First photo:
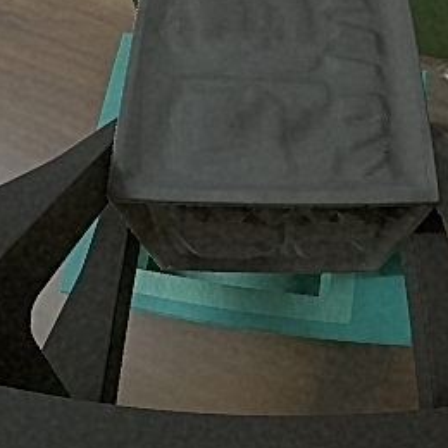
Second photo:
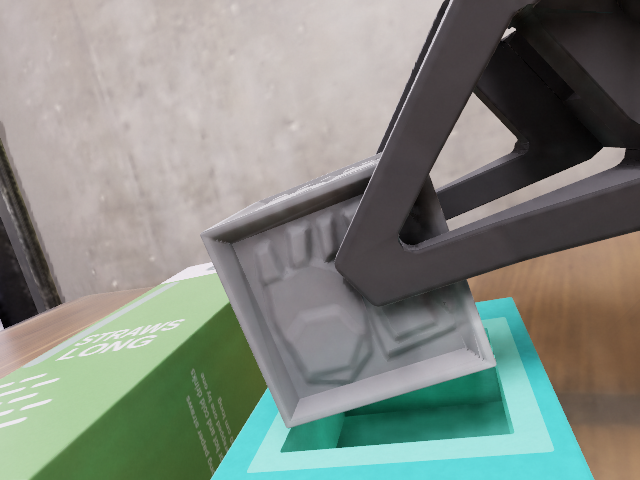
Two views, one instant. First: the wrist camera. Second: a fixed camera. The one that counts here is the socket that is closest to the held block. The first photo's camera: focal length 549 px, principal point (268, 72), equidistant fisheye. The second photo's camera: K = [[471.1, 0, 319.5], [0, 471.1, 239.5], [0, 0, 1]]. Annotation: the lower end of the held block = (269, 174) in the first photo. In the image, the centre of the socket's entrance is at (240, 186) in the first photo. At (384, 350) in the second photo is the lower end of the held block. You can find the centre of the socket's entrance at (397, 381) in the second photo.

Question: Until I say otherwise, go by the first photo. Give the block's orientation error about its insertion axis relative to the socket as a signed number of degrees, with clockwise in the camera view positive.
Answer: -7°

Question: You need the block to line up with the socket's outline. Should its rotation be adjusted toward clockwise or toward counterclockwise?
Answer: It should be adjusted toward clockwise.

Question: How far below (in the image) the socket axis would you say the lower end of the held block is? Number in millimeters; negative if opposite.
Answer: -1.9

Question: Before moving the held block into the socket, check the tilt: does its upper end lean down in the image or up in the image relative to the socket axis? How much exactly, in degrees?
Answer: up, 7 deg

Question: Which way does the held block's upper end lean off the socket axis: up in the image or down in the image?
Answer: up

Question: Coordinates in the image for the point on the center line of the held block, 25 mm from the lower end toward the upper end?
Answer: (271, 131)

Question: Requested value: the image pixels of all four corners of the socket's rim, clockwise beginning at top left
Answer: (164, 83), (348, 108), (328, 297), (125, 266)

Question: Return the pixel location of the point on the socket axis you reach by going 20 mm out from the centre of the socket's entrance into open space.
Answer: (238, 166)

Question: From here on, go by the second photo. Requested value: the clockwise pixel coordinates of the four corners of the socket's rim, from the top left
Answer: (326, 350), (487, 327), (515, 433), (279, 452)

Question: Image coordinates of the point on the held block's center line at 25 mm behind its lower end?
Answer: (354, 274)

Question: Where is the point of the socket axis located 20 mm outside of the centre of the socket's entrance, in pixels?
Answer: (381, 316)

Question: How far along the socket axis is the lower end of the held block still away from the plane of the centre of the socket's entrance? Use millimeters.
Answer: 6.2 mm

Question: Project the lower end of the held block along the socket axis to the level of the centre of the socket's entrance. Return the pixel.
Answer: (389, 369)

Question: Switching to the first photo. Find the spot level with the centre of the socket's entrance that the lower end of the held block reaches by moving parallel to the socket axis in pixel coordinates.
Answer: (269, 179)
